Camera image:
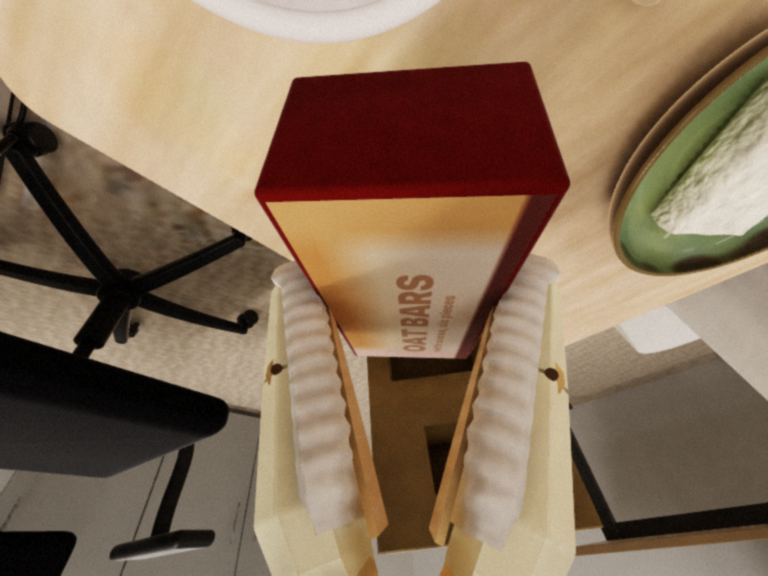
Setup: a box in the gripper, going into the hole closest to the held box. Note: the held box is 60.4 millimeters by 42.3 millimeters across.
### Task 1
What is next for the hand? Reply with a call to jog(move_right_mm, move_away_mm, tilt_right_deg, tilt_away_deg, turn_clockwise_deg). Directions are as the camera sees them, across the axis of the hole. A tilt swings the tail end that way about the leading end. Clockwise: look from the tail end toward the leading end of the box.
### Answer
jog(13.8, 4.5, -2, 13, -9)
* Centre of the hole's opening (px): (433, 343)
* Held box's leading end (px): (410, 321)
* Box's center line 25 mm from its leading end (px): (409, 302)
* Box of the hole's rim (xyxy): [384, 310, 492, 381]
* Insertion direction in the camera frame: [0.11, 0.66, 0.74]
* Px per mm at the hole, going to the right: 1.6
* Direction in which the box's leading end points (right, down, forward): [0.09, 0.47, 0.88]
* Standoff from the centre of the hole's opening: 31.9 mm
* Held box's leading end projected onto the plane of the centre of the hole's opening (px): (412, 349)
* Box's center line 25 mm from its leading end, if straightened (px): (408, 292)
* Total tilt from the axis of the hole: 13°
